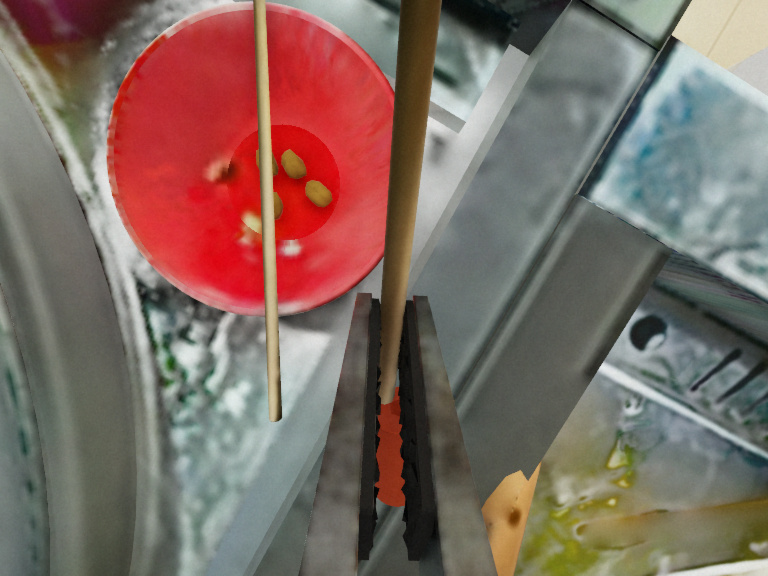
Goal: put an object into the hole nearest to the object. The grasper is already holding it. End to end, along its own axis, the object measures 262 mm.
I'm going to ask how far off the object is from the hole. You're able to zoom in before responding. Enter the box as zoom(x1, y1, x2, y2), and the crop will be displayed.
zoom(280, 300, 470, 490)
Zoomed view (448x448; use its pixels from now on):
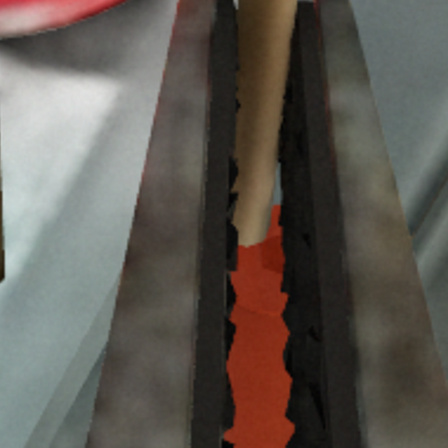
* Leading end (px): x=245, y=230
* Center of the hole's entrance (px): x=279, y=254
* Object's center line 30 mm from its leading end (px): x=259, y=84
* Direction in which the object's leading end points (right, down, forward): [-0.05, 0.79, 0.61]
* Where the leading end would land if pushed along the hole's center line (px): x=245, y=287
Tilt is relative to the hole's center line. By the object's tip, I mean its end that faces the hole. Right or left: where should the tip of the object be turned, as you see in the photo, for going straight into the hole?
right
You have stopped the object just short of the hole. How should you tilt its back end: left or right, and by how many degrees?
Left, 3°
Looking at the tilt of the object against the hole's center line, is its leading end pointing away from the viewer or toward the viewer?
Away
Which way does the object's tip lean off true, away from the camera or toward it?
Away
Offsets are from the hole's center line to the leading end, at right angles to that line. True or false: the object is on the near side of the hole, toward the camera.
True
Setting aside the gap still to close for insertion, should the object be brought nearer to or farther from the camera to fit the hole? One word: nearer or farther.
farther
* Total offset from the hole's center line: 8.5 mm
